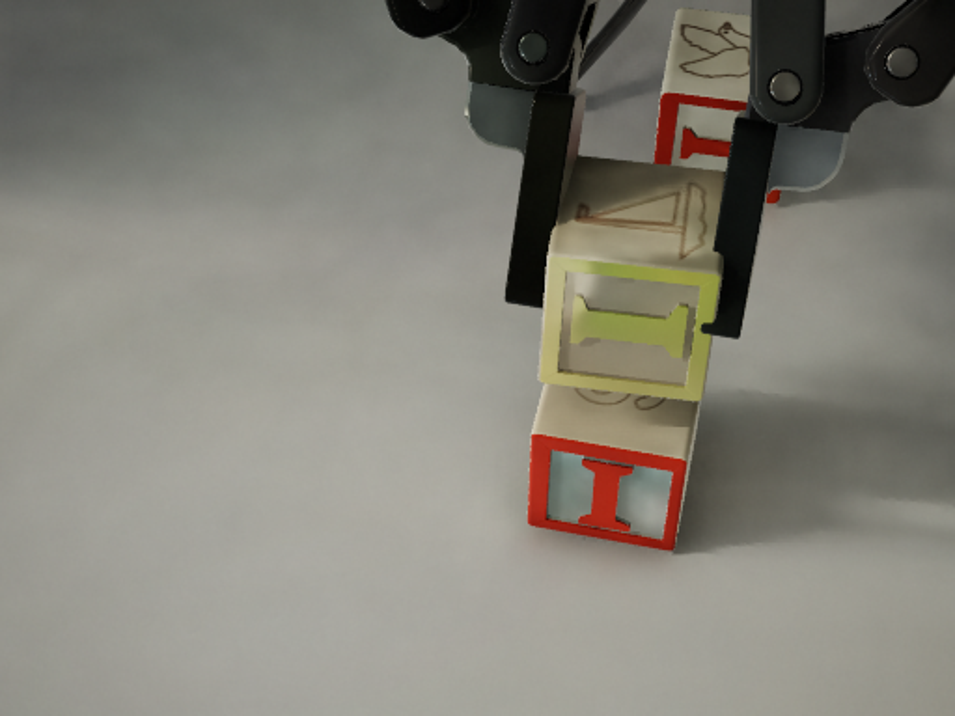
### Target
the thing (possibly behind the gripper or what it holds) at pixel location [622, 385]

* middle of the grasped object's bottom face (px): [626, 339]
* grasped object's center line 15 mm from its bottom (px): [633, 275]
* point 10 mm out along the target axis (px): [626, 350]
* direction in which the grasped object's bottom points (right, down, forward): [-0.04, 0.76, 0.65]
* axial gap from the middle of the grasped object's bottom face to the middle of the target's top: 12.8 mm
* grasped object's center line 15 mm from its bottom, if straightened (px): [632, 284]
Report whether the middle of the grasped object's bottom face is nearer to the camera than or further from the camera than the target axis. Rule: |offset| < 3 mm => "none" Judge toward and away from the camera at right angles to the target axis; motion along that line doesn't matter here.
none
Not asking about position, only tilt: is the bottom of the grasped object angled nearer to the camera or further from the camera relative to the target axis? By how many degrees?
9° nearer
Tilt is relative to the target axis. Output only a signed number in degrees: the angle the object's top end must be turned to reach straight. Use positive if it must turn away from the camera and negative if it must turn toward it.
-9
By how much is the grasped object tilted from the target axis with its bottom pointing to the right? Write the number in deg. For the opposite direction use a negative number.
-1
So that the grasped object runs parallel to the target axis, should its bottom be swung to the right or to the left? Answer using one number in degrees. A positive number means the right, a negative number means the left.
1
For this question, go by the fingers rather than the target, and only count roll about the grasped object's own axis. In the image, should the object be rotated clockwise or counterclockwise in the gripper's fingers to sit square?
clockwise
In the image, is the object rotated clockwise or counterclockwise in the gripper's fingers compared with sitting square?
counterclockwise
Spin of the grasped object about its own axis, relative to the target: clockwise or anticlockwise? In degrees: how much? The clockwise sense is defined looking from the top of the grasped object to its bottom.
4° anticlockwise
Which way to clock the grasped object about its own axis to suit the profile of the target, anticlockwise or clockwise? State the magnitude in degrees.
4° clockwise
